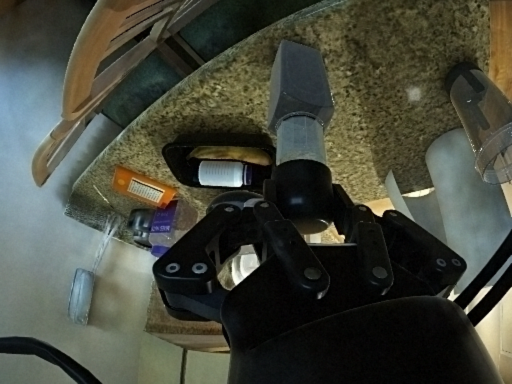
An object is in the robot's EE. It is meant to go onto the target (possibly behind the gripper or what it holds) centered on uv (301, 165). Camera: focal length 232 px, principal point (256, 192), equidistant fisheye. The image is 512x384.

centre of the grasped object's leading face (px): (301, 176)
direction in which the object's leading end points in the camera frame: [0.08, -0.89, 0.44]
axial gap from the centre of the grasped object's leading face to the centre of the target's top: 10.1 mm
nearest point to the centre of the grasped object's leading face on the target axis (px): (301, 176)
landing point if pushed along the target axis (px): (301, 165)
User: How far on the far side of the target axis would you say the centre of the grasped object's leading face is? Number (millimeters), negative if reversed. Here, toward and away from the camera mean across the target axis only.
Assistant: -0.4
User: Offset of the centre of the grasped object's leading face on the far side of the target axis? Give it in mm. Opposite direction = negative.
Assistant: -0.4
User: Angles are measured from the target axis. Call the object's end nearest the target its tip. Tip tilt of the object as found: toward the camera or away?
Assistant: As found, the tip is tilted 3° toward the camera.
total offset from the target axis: 0.4 mm
